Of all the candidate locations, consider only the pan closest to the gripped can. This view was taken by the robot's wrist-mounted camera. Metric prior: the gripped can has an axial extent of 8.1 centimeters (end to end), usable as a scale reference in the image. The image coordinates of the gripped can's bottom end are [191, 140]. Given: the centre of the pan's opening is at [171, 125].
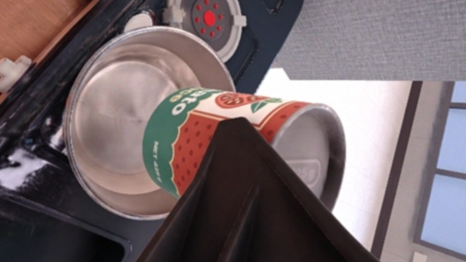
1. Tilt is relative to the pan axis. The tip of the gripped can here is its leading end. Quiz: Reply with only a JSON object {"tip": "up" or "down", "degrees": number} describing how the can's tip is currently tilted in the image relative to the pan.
{"tip": "up", "degrees": 3}
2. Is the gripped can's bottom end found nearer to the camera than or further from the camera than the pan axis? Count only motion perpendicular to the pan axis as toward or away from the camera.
further
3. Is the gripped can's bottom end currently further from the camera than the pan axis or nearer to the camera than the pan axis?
further
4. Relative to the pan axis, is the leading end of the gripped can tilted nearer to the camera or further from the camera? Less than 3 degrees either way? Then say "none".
none
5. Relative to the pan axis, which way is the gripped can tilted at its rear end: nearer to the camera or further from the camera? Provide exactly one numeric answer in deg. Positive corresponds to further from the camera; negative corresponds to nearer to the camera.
+1
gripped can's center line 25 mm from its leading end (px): [218, 150]
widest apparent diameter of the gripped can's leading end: 108 px
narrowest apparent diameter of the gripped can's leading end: 85 px
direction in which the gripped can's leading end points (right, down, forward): [-0.68, -0.18, 0.71]
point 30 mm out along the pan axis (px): [201, 131]
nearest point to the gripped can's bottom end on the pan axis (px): [183, 127]
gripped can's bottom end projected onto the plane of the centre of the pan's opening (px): [180, 137]
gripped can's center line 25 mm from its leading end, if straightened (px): [218, 147]
